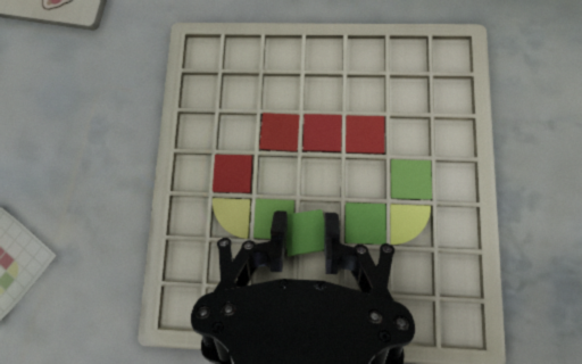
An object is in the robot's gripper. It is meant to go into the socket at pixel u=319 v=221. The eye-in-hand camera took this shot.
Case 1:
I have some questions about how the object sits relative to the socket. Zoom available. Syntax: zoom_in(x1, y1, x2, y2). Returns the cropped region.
zoom_in(260, 160, 400, 300)
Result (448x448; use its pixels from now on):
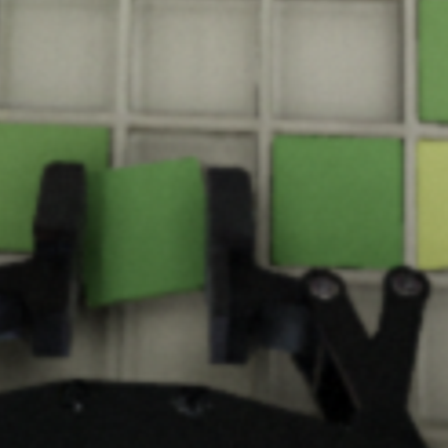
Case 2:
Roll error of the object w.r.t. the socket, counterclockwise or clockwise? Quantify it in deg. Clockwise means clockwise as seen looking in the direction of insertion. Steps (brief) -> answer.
Across its leading end, its midline runs from [79, 243] to [209, 223]
Matched to the socket, that would run from [78, 230] to [210, 235]
So it's rolled about 11° counterclockwise
Answer: 11° counterclockwise
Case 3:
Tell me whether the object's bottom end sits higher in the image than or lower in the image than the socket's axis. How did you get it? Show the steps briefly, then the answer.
Leading end at [144, 233], socket at [190, 195]
Gap along the axis ≈ 5.9 mm
Pushed straight in, it lands at [144, 232]
Its miss has a component of 36.4 px down in the image
Scale that way ≈ 5.0 px/mm
Offset = 36.4 / 5.0 = 7.3 mm
Answer: Lower
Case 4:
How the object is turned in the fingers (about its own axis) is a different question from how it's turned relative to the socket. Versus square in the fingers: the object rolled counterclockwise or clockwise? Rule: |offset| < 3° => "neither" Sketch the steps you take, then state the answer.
Across its leading end, its midline runs from [79, 243] to [209, 223]
Square in the fingers, that would run from [78, 231] to [210, 235]
So it's rolled about 11° counterclockwise
Answer: Counterclockwise
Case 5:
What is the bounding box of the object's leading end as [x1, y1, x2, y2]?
[70, 162, 222, 308]
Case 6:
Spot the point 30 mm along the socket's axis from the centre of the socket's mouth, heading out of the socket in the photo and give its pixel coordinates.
[198, 194]
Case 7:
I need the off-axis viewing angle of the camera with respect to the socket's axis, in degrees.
3
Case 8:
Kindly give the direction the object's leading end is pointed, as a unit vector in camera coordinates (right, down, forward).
[0.05, 0.44, 0.90]
